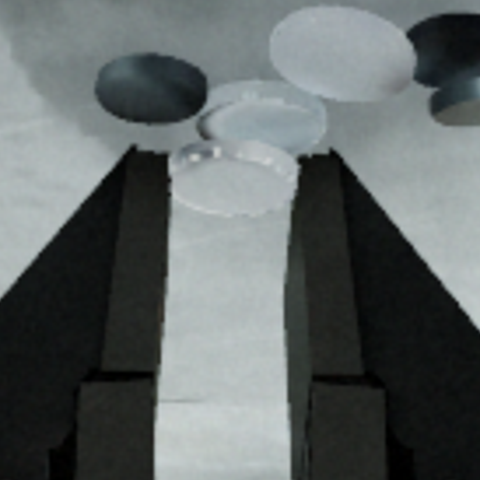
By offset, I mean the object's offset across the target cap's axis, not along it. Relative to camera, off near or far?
Far
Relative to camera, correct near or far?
Near
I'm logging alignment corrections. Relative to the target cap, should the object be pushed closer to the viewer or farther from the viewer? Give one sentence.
It should be pushed closer to the viewer.
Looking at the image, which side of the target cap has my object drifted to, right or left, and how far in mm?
Left, 3.6 mm
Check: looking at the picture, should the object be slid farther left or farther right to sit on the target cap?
Farther right
